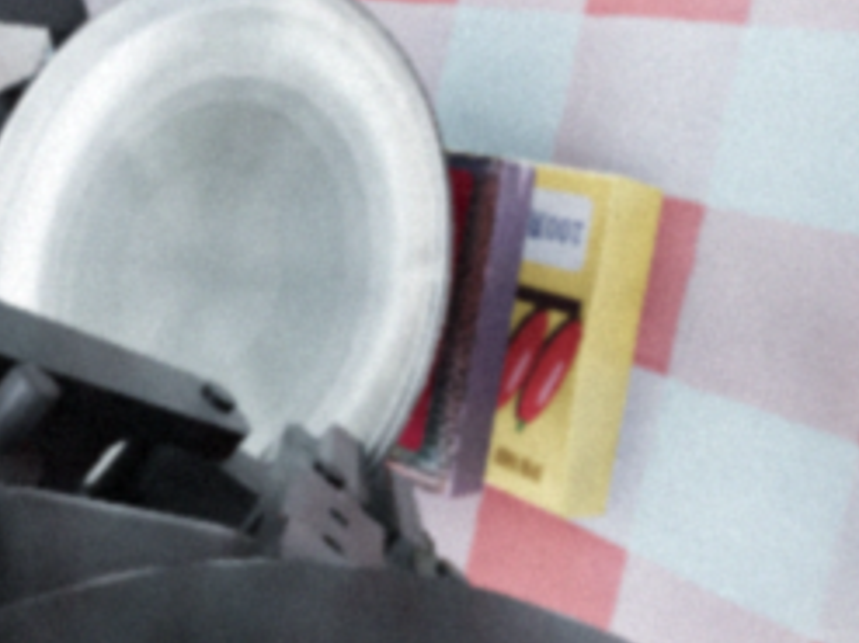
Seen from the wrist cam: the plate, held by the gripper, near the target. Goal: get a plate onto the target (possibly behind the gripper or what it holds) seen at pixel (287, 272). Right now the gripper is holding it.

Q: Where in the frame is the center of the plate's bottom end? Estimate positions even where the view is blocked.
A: (200, 273)

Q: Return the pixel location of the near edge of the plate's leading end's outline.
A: (401, 290)

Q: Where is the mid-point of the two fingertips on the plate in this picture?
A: (333, 507)

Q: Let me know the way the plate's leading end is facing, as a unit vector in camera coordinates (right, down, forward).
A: [0.61, 0.26, 0.75]

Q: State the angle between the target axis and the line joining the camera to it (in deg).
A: 45°

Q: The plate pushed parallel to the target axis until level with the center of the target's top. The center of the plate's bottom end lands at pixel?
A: (339, 280)

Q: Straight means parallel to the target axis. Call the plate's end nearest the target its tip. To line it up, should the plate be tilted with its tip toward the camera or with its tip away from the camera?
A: Tilt it 9° with its tip toward the camera.

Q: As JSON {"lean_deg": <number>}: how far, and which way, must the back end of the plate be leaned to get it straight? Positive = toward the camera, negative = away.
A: {"lean_deg": -9}

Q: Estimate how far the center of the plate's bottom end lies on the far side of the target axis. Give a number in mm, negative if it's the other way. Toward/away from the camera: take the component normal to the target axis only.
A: -19

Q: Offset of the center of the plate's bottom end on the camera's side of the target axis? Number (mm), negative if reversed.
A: 19

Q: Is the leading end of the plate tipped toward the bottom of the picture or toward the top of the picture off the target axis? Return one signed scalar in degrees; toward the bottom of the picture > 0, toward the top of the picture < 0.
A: 9

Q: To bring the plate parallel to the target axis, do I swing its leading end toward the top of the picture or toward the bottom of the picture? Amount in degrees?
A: Up, 9°

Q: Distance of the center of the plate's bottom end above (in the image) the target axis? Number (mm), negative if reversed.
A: -1
